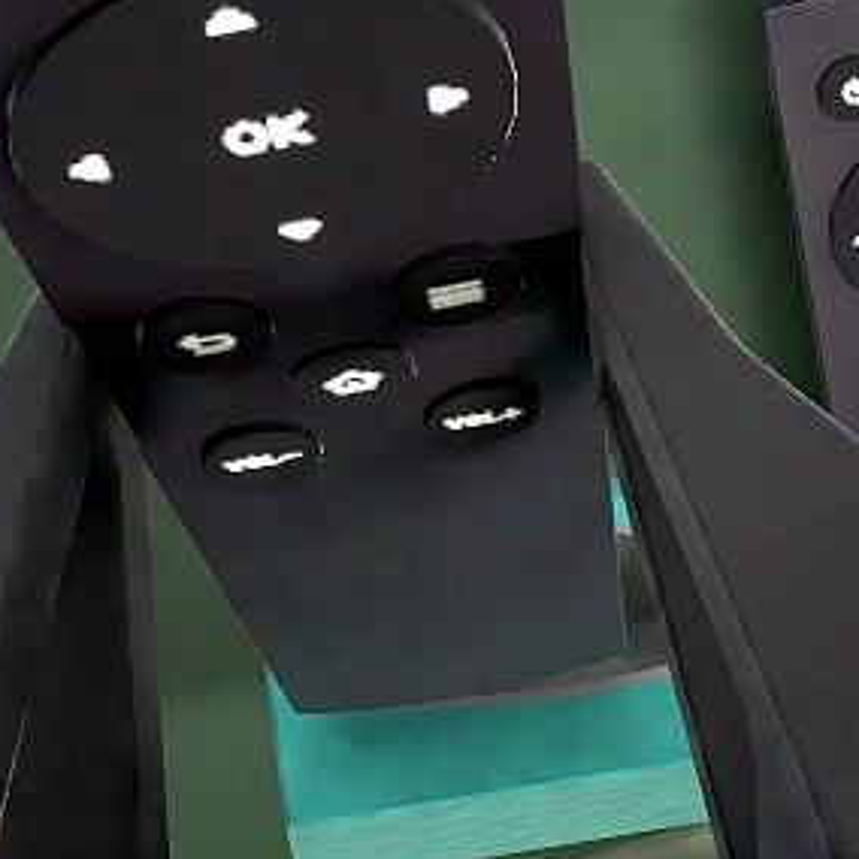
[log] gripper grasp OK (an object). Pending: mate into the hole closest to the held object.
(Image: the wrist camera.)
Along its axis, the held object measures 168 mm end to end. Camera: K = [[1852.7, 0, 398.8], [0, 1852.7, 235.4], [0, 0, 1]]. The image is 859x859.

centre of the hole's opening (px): (550, 613)
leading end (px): (453, 637)
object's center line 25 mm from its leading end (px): (429, 564)
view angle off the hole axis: 18°
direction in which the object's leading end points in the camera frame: [0.14, 0.52, 0.84]
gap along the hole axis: 12 mm
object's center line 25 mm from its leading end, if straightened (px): (458, 574)
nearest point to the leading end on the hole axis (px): (556, 584)
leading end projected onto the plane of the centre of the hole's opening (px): (450, 664)
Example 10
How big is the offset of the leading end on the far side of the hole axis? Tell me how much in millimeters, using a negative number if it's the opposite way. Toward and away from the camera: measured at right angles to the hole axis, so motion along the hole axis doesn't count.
-9
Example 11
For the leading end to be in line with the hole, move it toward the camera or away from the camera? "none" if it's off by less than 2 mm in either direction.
away
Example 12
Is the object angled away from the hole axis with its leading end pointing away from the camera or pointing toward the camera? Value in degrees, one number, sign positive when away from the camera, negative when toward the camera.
-1
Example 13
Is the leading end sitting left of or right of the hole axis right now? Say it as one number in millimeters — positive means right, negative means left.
-12
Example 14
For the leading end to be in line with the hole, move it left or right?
right
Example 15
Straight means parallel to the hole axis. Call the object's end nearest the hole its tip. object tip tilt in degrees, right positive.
8
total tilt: 8°
